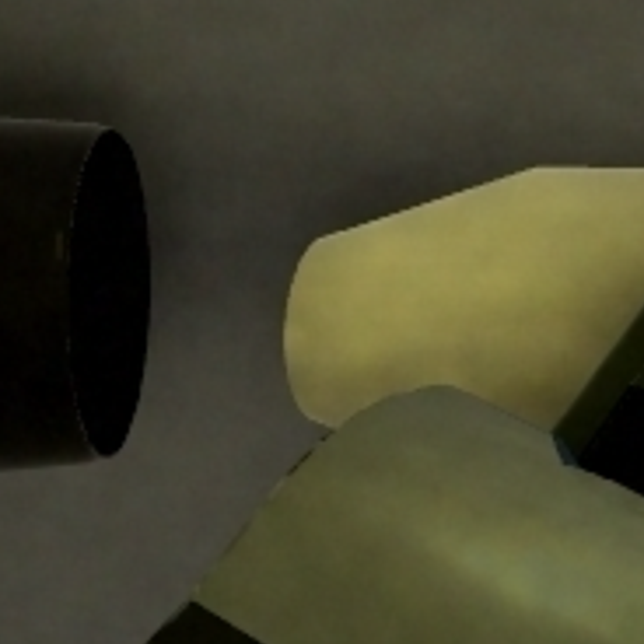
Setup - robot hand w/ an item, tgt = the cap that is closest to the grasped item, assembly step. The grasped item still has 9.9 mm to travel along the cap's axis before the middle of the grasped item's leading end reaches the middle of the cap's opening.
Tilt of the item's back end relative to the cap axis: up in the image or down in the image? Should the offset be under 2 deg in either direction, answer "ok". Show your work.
Leading end at [323, 328]
10 mm back along its center line: [537, 336]
If it were straight, that would be at [549, 323]
The difference has a component of 11.9 px down in the image
At about 23.48 px/mm, that's 11.9 / 23.48 = 0.5 mm
Its back end leans asin(0.5 / 10) = 3° that way, so its leading end points up in the image
Answer: down
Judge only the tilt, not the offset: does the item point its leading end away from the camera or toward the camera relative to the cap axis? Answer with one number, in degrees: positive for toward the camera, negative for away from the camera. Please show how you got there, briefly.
If it were straight, the item would be seen about 81° from end-on
It's seen about 65° from end-on
Its back end leans 81 - 65 = 16° toward the camera, so its leading end points away from the camera
Answer: -16
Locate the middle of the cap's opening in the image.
[104, 291]
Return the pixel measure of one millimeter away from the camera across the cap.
5.8
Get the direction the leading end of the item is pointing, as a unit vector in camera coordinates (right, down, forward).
[-0.94, 0.03, 0.33]
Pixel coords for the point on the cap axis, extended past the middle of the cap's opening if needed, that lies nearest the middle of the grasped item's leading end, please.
[324, 286]
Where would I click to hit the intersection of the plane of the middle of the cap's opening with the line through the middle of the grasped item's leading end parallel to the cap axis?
[102, 332]
